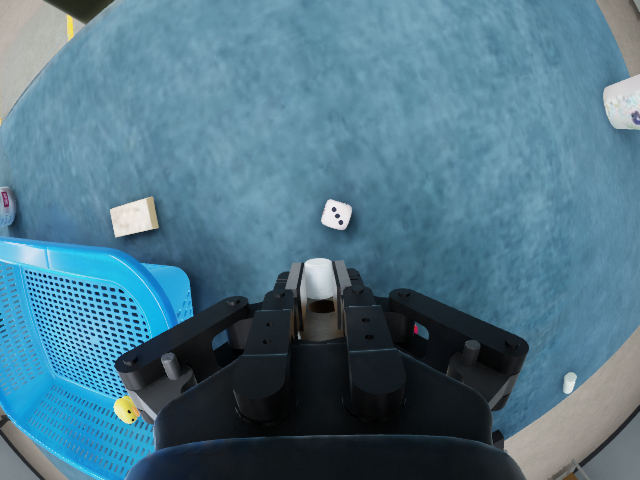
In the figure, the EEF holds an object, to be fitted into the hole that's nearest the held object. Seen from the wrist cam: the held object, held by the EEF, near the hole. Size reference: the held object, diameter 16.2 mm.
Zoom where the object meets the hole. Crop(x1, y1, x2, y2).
crop(260, 240, 360, 340)
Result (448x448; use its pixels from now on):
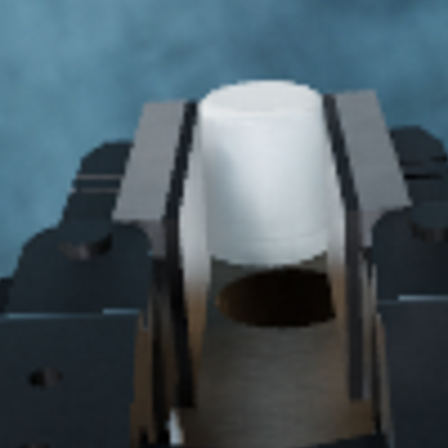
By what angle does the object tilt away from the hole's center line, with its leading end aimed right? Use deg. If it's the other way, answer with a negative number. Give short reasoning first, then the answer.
Leading end at (268, 240)
10 mm back along its center line: (264, 165)
If it were straight, that would be at (264, 164)
The difference has a component of 0.4 px right
At about 8.21 px/mm, that's 0.4 / 8.21 = 0.0 mm
Its tail end leans asin(0.0 / 10) = 0° that way
Answer: 0
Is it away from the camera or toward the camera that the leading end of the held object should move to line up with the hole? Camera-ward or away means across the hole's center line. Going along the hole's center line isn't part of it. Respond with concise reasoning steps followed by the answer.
Leading end at (268, 240), hole at (286, 297)
Gap along the axis ≈ 9.0 mm
Pushed straight in, it lands at (271, 305)
Its miss has a component of 7.3 px toward the camera
Scale that way ≈ 3.31 px/mm
Offset = 7.3 / 3.31 = 2.2 mm
Answer: away
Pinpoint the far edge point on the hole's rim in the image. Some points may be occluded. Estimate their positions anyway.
(284, 269)
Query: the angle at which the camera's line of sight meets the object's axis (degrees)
67
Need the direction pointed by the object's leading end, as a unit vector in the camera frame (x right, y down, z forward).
[0.04, 0.98, 0.21]
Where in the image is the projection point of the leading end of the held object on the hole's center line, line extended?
(283, 233)
